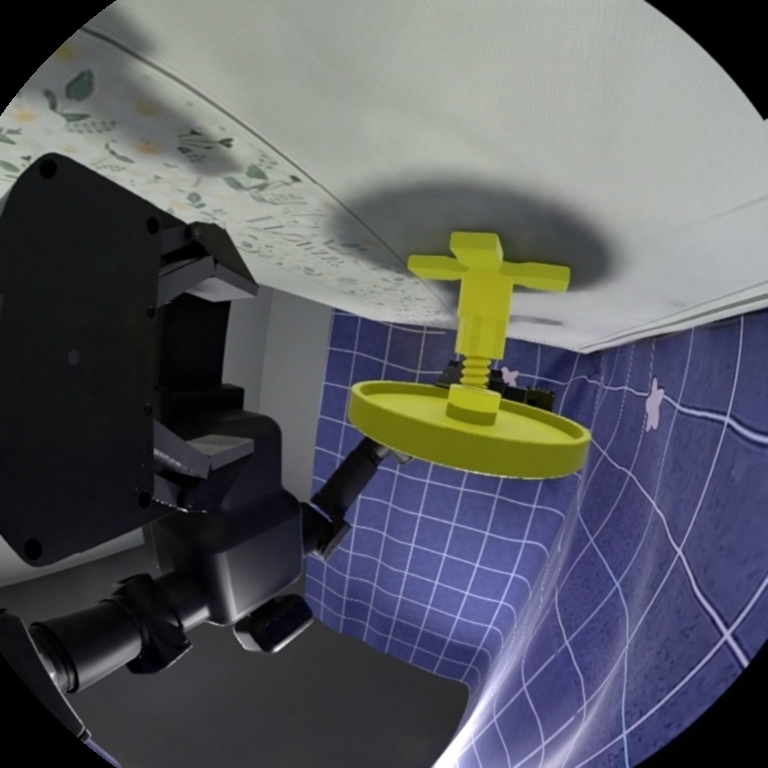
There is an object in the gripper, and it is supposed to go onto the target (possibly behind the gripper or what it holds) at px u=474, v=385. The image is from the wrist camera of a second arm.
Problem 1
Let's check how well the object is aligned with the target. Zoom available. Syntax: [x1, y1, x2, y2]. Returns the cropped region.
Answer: [430, 360, 530, 460]
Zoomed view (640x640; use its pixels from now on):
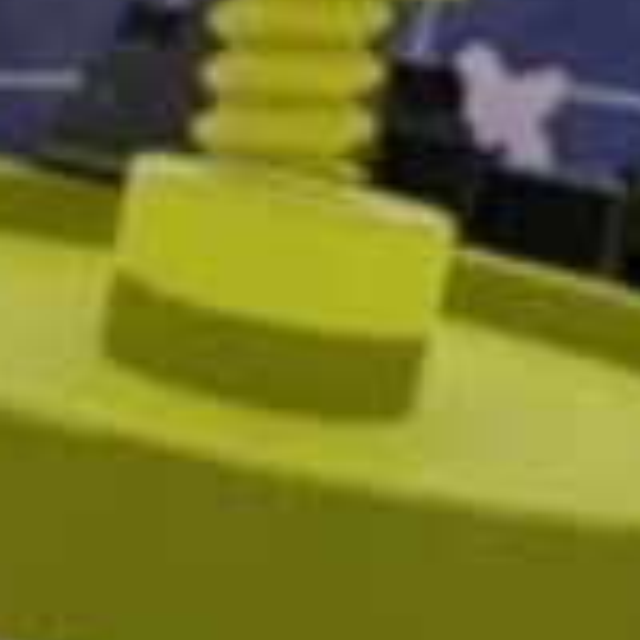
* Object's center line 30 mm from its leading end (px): (246, 421)

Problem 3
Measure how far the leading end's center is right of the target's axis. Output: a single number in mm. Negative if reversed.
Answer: 2

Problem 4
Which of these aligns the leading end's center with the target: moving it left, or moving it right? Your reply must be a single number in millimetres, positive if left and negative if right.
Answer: 2
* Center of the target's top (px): (284, 164)

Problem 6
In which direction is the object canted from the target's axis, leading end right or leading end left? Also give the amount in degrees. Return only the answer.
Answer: Right, 1.5°
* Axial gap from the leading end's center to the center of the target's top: 3 mm
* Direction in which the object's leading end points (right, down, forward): [0.16, -0.98, -0.13]
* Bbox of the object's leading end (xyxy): [133, 154, 455, 225]
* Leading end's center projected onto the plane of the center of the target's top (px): (298, 166)
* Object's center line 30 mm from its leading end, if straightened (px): (252, 423)
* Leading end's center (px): (294, 188)
